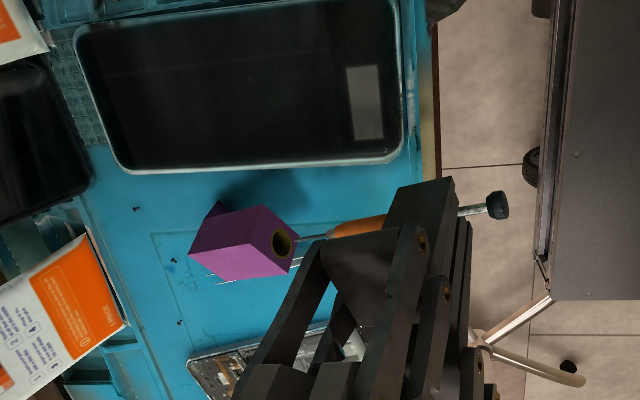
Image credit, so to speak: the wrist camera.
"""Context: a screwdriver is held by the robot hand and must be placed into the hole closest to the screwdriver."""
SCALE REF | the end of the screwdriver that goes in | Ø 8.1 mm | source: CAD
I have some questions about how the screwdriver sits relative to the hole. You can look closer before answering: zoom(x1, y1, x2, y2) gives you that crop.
zoom(240, 170, 360, 290)
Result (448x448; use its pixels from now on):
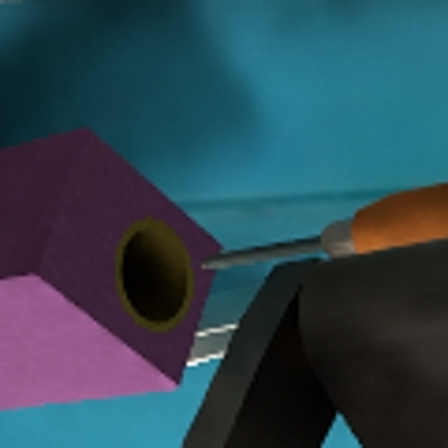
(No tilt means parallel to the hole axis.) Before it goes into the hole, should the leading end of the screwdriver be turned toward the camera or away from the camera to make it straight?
away
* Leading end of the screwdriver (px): (200, 264)
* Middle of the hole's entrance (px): (155, 275)
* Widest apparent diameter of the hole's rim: 97 px
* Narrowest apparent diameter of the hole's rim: 65 px
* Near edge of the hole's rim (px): (122, 280)
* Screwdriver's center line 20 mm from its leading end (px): (328, 241)
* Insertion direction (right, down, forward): [-0.78, 0.18, 0.60]
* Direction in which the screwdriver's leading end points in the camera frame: [-0.83, 0.19, 0.53]
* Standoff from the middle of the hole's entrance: 8.3 mm
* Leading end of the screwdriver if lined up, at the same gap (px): (201, 266)
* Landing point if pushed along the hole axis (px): (154, 272)
